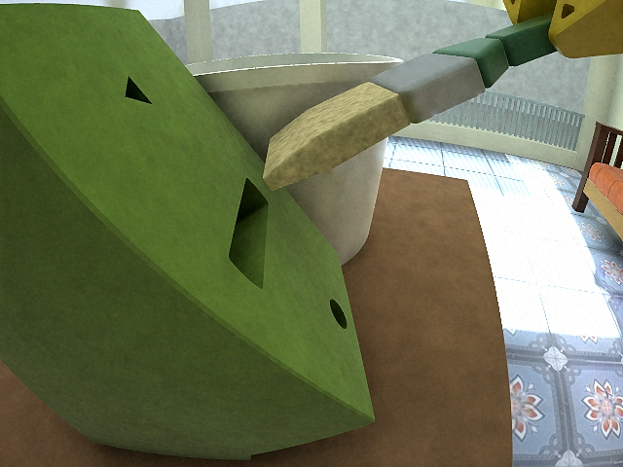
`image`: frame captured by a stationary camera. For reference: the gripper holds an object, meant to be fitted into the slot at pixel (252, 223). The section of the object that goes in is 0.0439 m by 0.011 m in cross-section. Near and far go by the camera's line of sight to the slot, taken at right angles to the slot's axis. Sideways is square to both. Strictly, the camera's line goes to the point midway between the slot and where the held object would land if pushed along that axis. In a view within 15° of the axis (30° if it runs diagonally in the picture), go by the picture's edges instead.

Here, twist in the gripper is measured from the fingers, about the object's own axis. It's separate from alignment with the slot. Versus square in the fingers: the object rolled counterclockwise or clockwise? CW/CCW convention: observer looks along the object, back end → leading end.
clockwise
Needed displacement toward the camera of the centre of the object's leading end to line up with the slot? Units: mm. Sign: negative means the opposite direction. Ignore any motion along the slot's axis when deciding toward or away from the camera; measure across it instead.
+24.3
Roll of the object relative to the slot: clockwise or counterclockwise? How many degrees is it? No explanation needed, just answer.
2 degrees clockwise
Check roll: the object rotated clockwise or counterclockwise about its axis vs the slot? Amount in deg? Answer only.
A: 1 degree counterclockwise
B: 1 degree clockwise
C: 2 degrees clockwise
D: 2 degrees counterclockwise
C
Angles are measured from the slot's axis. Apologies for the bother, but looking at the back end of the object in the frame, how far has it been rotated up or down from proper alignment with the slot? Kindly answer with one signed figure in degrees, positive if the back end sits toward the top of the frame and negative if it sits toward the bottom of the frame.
-5°
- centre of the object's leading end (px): [270, 160]
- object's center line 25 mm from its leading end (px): [333, 125]
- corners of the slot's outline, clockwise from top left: [246, 176], [268, 201], [262, 292], [227, 259]
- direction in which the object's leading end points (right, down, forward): [-0.88, 0.44, 0.21]
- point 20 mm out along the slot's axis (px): [310, 186]
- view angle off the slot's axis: 67 degrees
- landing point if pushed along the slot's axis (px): [250, 174]
